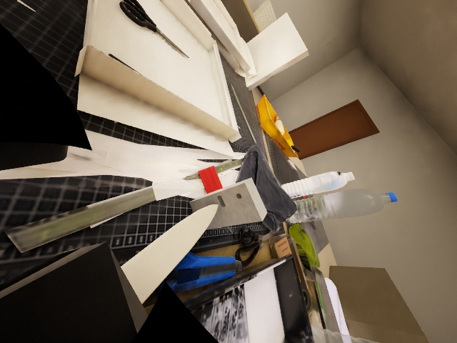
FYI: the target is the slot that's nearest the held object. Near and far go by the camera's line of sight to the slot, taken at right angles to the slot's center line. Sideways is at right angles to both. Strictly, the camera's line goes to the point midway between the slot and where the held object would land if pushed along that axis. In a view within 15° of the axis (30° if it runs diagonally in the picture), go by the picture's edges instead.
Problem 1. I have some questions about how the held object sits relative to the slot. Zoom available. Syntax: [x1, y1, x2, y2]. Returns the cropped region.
[150, 150, 250, 250]
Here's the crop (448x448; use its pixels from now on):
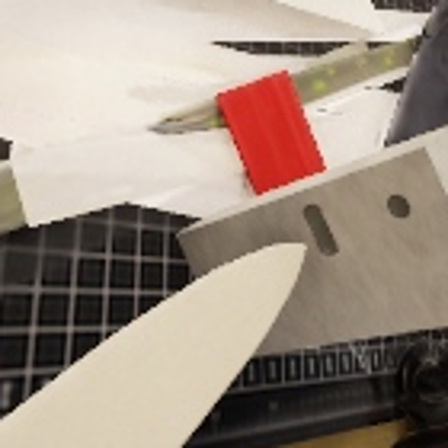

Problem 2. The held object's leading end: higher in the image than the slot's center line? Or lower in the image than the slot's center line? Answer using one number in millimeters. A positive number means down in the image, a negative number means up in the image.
0

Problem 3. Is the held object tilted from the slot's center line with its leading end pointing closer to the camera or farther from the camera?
farther

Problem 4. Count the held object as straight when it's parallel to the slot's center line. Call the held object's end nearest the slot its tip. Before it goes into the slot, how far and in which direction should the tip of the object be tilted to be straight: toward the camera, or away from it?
4° toward the camera

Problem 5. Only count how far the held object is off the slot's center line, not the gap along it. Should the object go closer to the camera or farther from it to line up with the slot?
Closer

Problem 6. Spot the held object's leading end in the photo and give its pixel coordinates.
(301, 246)

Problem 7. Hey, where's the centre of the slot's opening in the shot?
(320, 230)

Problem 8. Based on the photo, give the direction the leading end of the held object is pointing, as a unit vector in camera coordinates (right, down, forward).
[0.42, -0.24, 0.87]

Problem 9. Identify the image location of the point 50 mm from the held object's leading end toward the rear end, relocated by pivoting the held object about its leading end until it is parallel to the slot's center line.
(166, 351)

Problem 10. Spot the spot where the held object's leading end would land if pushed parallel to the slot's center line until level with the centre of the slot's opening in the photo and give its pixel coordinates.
(310, 240)
